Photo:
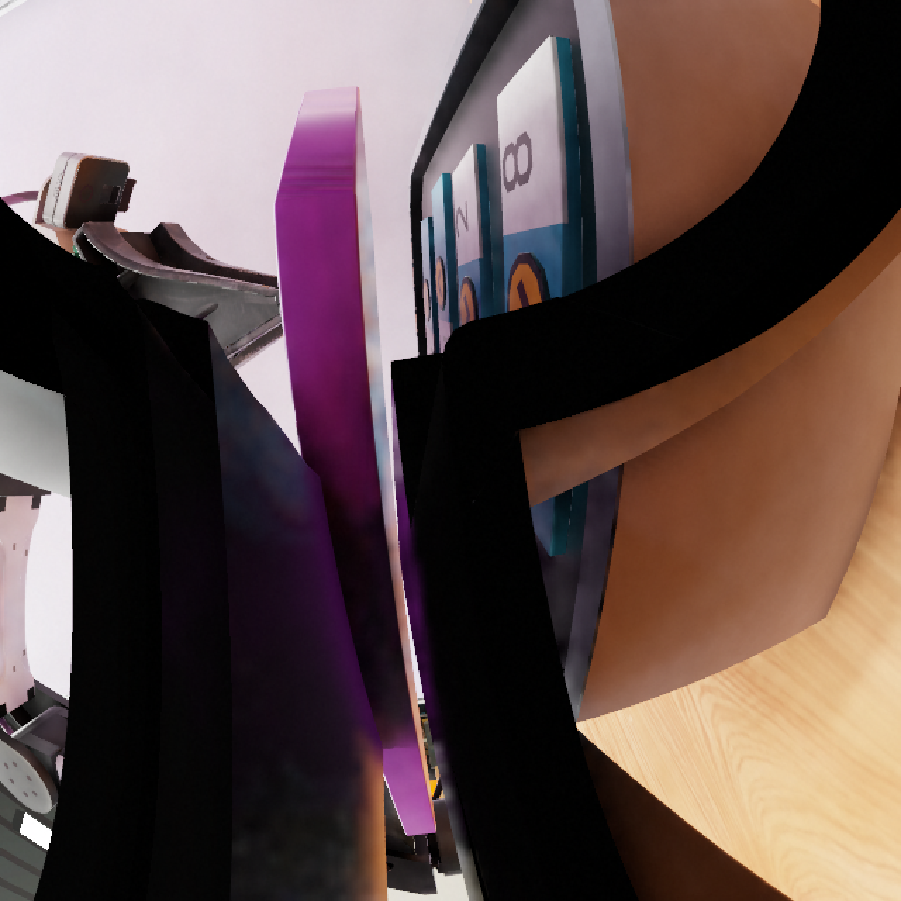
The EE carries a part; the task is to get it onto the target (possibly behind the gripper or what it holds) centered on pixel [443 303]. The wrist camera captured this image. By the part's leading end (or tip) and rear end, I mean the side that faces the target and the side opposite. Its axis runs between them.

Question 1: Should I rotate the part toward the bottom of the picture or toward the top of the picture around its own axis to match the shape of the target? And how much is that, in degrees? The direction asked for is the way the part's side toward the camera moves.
1° up
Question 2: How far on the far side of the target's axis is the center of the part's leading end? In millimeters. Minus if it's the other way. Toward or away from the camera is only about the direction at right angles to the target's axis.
7
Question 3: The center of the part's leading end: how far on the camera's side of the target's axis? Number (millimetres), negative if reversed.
-7
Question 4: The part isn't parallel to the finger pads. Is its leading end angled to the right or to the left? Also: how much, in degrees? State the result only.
89° right
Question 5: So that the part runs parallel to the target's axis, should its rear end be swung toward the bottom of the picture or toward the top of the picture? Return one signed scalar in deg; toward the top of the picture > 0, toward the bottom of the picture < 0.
-1
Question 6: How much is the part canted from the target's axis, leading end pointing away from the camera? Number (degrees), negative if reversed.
-1
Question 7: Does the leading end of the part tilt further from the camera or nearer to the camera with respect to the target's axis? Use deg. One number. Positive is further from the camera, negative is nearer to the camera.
-1
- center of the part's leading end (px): (385, 421)
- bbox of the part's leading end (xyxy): [354, 7, 441, 853]
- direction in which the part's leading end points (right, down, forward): [0.99, -0.09, 0.13]
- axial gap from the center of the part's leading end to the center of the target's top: 20 mm
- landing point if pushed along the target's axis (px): (449, 415)
